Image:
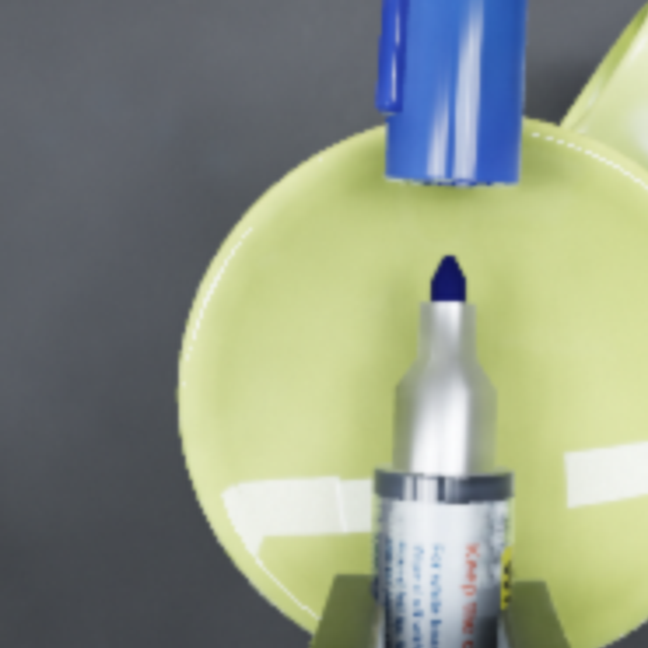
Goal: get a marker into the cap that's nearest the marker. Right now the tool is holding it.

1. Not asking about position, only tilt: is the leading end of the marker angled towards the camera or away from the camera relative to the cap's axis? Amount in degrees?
Away, 6°
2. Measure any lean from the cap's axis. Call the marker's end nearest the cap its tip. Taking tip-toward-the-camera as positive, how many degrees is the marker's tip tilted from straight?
-6 degrees
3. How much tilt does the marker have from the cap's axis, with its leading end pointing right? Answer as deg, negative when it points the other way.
-1
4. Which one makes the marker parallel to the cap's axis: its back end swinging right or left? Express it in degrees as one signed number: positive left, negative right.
1
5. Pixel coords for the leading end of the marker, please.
[449, 254]
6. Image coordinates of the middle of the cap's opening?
[451, 183]
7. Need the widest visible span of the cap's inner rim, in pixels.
100 px
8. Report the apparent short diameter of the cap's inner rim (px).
5 px
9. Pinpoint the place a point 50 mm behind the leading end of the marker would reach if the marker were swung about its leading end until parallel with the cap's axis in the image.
[434, 624]
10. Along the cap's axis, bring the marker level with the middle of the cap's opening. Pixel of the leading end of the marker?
[452, 182]
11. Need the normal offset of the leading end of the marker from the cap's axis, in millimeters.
1.8 mm
